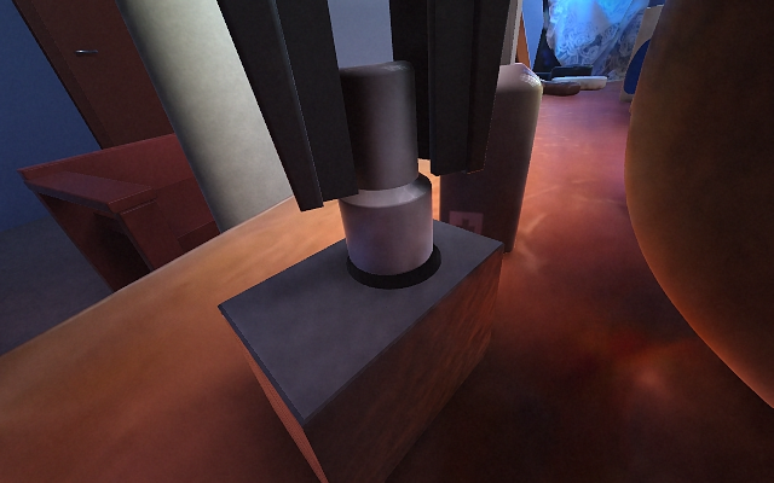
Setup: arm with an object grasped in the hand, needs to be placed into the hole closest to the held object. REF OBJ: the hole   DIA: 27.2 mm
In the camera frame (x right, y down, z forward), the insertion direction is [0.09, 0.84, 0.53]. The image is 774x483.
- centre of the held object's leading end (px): (390,250)
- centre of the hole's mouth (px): (393,257)
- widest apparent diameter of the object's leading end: 83 px
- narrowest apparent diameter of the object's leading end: 47 px
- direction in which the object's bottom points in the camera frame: [0.10, 0.84, 0.53]
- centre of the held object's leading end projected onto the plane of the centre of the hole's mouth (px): (391,254)

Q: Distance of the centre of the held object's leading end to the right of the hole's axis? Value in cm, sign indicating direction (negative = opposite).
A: -0.05

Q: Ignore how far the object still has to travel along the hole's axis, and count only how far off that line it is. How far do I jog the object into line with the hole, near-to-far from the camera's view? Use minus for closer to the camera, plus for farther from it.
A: -1.7 mm
